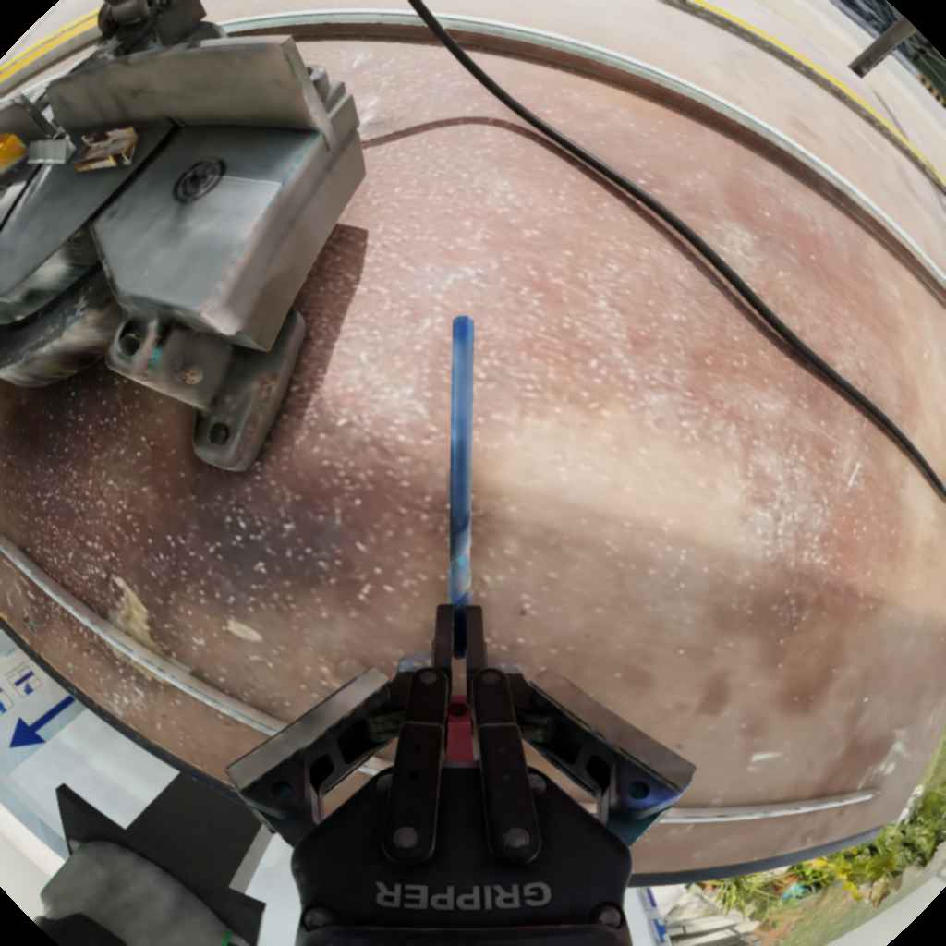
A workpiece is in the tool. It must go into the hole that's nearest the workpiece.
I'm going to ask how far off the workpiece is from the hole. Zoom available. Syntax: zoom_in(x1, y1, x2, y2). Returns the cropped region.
zoom_in(370, 580, 570, 780)
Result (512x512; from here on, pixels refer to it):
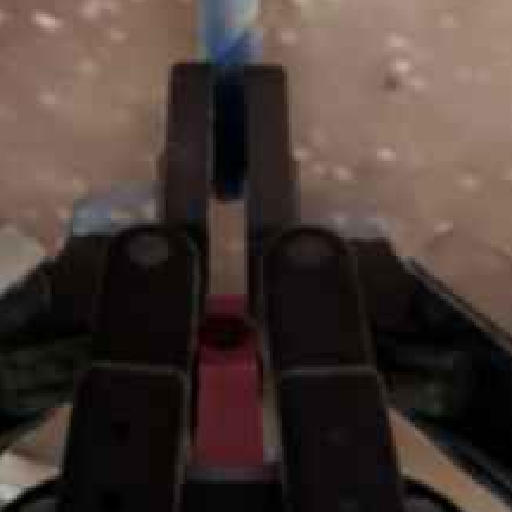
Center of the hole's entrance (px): (222, 331)
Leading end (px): (228, 197)
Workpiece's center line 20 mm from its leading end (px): (228, 95)
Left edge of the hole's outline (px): (193, 331)
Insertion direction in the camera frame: [-0.03, 0.98, 0.18]
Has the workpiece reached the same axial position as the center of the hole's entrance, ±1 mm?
No
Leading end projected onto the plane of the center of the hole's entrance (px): (226, 338)
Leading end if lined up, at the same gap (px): (224, 191)
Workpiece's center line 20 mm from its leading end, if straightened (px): (229, 96)
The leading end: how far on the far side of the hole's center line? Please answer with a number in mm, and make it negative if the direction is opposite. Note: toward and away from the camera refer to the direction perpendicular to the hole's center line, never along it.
-1.9
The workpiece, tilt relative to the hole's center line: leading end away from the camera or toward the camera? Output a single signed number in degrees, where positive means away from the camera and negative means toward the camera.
-1
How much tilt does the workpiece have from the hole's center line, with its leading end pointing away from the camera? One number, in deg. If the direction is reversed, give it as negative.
-1
